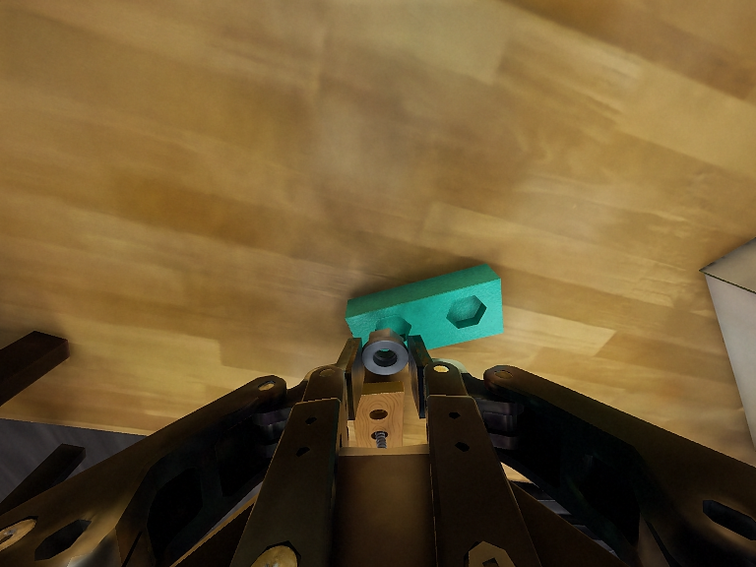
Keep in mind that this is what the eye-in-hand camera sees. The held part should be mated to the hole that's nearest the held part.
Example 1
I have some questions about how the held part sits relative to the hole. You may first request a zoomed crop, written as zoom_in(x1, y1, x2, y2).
zoom_in(350, 270, 450, 370)
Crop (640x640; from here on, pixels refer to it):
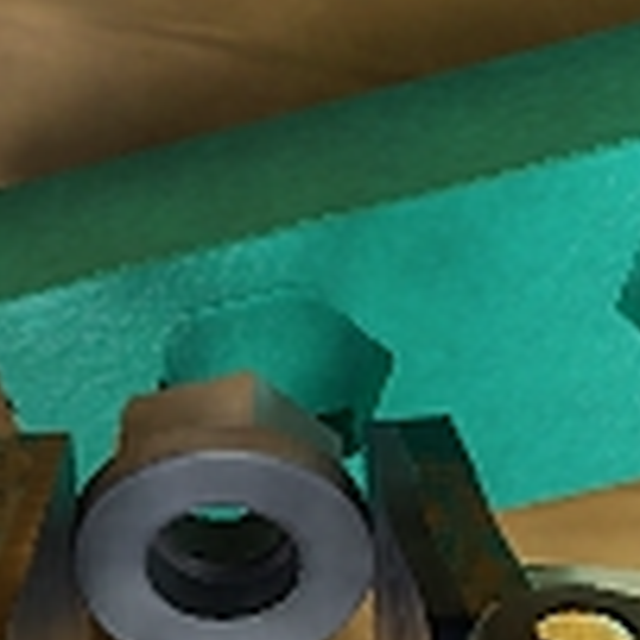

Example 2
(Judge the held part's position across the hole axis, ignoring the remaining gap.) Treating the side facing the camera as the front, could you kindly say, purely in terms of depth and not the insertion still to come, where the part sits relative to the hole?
In front of it

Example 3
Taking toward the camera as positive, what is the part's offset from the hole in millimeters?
7.1 mm

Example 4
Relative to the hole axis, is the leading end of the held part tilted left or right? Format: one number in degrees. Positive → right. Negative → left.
1.1

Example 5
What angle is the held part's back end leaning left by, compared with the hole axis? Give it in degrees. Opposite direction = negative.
1.1

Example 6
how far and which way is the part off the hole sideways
5.1 mm left

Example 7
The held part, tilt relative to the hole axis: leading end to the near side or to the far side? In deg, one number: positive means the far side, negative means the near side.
0.9

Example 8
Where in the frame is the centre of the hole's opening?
(270, 387)

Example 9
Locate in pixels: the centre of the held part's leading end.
(219, 462)

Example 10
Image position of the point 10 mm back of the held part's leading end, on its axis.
(221, 548)

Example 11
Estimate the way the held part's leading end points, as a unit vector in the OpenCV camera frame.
[0.00, -0.48, 0.88]

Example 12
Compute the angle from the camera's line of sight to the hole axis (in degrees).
40.4

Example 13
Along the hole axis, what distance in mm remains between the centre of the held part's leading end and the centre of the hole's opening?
17.6 mm

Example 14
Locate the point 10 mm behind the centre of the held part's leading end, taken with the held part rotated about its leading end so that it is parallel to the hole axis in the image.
(224, 549)

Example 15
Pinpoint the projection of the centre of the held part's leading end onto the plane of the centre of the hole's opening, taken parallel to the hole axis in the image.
(212, 333)
